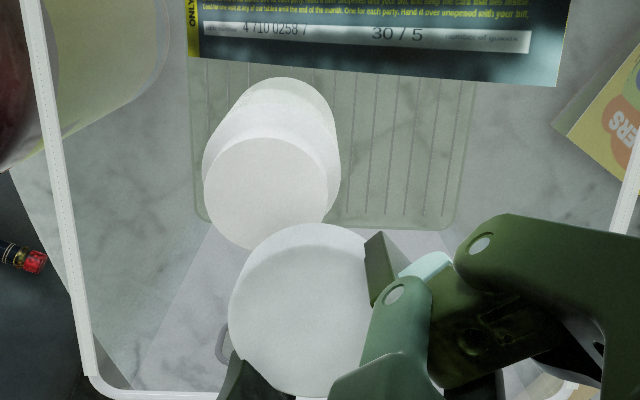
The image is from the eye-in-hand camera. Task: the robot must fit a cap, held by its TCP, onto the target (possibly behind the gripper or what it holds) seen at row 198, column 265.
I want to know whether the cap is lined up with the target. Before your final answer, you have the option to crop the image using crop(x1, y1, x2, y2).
crop(190, 60, 530, 400)
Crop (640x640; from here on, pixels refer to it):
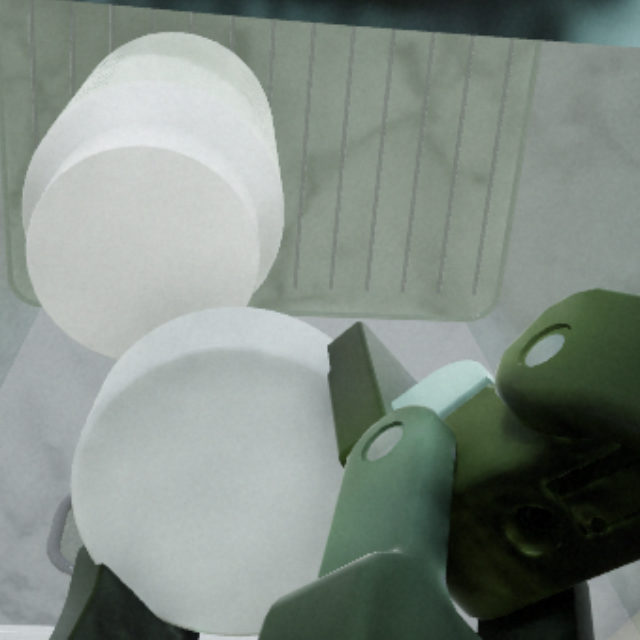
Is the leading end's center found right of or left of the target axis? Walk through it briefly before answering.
Leading end at (237, 447), target at (142, 259)
Gap along the axis ≈ 25.9 mm
Pushed straight on, it lands at (237, 368)
Its miss has a component of 104.9 px right
Scale that way ≈ 5.6 px/mm
Offset = 104.9 / 5.6 = 18.7 mm
Answer: Right
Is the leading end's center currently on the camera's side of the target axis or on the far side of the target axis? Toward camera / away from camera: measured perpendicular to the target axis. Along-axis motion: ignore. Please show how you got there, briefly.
Leading end at (237, 447), target at (142, 259)
Gap along the axis ≈ 25.9 mm
Pushed straight on, it lands at (237, 368)
Its miss has a component of 98.3 px away from the camera
Scale that way ≈ 5.05 px/mm
Offset = 98.3 / 5.05 = 19.5 mm
Answer: Far side
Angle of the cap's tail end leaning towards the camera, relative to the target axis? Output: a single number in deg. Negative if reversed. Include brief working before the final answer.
If it were straight, the cap would be seen about 34° from end-on
It's seen about 27° from end-on
Its tail end leans 34 - 27 = 7° towards the camera, so its leading end points away from the camera
Answer: +7
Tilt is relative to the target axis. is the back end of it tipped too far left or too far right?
left
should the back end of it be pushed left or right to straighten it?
right
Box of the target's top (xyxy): [26, 146, 259, 362]
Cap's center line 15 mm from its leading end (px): (233, 496)
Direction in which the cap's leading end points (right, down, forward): [0.03, -0.27, 0.96]
